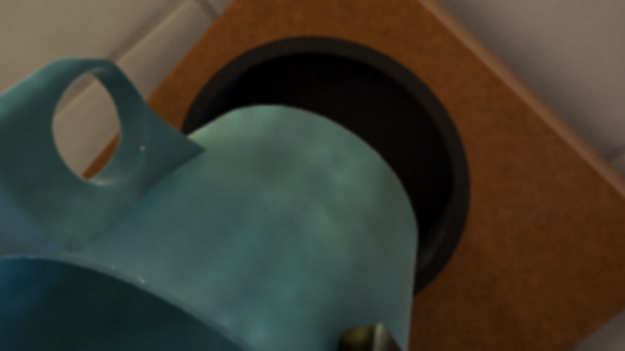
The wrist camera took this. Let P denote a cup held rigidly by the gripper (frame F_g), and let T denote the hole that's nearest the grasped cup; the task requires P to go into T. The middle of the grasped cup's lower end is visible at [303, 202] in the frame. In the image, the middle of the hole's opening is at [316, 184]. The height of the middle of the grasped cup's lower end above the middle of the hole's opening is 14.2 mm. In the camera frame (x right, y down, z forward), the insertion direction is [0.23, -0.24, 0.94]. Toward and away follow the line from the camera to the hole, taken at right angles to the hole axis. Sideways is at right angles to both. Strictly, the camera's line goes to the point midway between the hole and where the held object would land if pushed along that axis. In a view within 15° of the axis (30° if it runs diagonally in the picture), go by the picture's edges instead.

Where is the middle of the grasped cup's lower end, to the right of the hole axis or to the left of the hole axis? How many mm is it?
0.6 mm left

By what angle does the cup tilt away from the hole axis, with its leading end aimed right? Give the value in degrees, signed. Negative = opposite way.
1

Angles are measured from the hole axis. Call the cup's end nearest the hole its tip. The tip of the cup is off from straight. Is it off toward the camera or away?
toward

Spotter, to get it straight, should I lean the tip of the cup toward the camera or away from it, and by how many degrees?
Away from the camera, 23°

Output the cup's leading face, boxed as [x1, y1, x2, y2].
[199, 101, 417, 290]

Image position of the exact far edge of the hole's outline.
[256, 285]

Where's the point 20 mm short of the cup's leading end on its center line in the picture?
[268, 255]

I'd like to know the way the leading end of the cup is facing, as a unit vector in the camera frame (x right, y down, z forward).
[0.41, -0.53, 0.74]

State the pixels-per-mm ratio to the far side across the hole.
3.4

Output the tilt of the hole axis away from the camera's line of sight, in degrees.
23

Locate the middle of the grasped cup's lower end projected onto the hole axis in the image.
[305, 203]

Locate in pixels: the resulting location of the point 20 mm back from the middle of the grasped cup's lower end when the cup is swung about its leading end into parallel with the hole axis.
[284, 234]

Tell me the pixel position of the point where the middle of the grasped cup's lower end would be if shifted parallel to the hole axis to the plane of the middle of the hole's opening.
[314, 183]

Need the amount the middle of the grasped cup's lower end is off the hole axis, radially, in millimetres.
0.6
